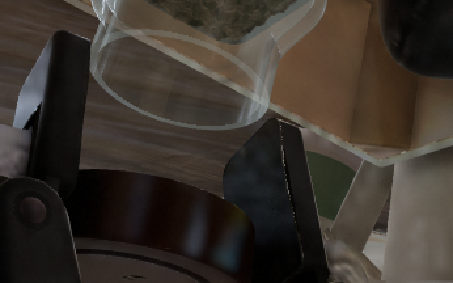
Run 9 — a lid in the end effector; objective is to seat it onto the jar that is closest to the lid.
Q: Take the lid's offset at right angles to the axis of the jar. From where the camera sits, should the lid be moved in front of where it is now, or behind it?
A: in front
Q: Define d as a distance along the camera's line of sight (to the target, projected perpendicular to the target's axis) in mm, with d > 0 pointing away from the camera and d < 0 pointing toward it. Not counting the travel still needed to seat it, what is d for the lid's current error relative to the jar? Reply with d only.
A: 5.8
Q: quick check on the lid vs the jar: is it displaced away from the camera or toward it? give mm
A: away from the camera, 5.8 mm
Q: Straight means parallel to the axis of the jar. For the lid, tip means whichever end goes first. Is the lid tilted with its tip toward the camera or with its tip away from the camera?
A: It's tilted 2° with its tip away from the camera.
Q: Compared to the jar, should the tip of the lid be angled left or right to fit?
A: Right.
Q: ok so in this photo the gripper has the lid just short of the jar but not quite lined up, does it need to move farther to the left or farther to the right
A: farther to the left
